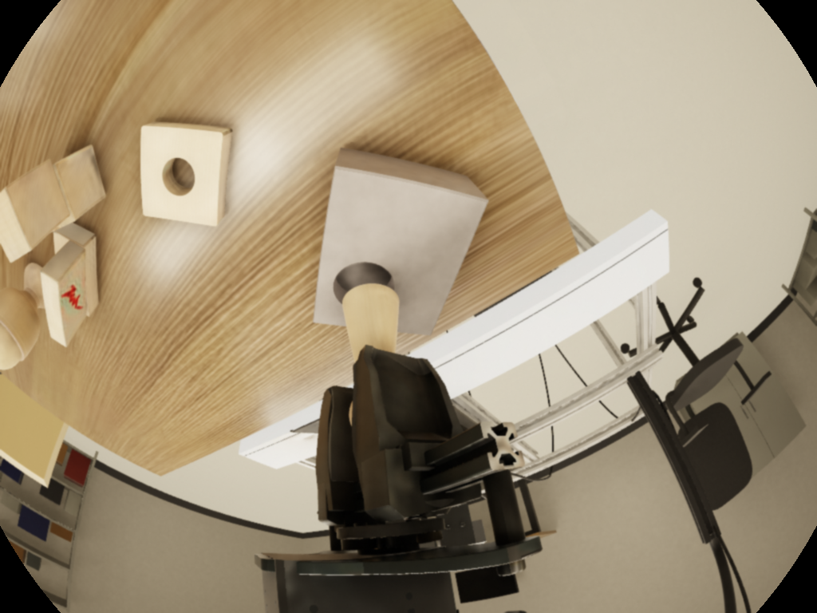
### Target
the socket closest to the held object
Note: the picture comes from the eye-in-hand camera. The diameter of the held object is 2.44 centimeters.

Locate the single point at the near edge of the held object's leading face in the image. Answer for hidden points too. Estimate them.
(370,283)
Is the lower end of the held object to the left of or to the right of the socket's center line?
right
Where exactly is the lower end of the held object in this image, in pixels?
(370,303)
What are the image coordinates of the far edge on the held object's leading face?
(371,320)
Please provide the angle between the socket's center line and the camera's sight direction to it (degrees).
37°
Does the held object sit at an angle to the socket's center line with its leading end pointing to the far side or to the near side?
near side
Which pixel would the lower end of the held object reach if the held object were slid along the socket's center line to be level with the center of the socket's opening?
(370,296)
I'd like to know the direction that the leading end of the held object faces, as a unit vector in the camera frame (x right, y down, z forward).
[-0.12, -0.76, 0.64]
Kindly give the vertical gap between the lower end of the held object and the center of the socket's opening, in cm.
0.5 cm
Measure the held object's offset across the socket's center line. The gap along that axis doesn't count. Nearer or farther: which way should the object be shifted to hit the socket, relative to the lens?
Nearer
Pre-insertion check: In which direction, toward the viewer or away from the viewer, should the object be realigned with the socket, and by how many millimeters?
Toward the viewer, 5 mm
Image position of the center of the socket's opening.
(363,288)
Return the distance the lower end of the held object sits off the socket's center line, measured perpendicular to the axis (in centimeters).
0.5 cm
